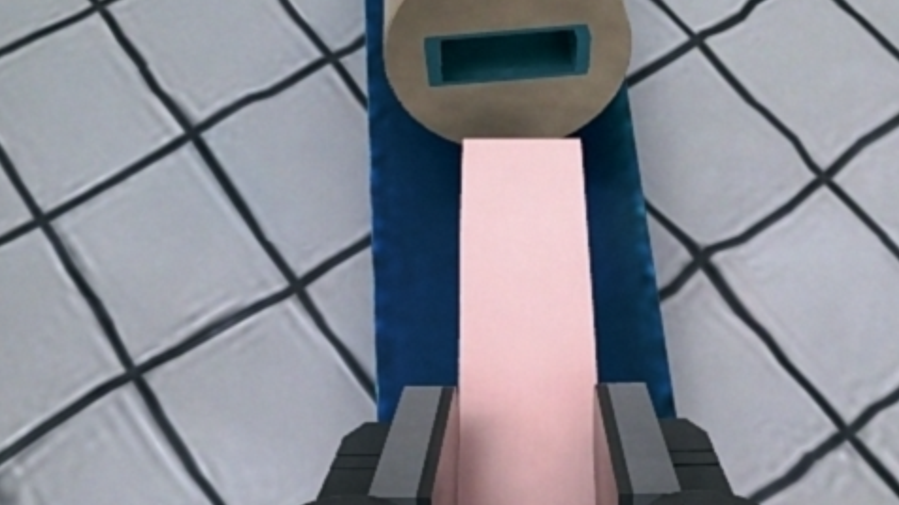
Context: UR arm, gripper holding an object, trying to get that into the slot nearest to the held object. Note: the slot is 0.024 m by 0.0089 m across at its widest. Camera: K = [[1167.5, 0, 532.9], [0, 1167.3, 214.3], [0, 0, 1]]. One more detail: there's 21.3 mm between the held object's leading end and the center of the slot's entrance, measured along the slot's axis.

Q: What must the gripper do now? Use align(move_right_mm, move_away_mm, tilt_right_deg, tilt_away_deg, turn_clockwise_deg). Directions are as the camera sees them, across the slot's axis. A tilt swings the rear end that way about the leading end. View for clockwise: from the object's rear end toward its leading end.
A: align(-0.5, -2.3, 5, -16, -1)
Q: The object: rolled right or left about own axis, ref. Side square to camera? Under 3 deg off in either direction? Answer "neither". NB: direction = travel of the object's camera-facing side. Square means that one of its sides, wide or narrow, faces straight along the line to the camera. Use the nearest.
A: neither
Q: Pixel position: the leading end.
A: (522,143)
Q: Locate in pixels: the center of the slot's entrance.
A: (508,56)
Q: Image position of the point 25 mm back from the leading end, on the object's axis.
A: (524,282)
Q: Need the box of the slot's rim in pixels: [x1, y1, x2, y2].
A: [437, 29, 577, 82]
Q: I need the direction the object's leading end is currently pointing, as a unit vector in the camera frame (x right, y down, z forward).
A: [-0.01, -0.86, 0.51]
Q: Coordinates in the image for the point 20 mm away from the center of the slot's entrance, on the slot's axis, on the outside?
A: (517,128)
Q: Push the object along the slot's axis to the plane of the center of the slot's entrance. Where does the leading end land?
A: (513,66)
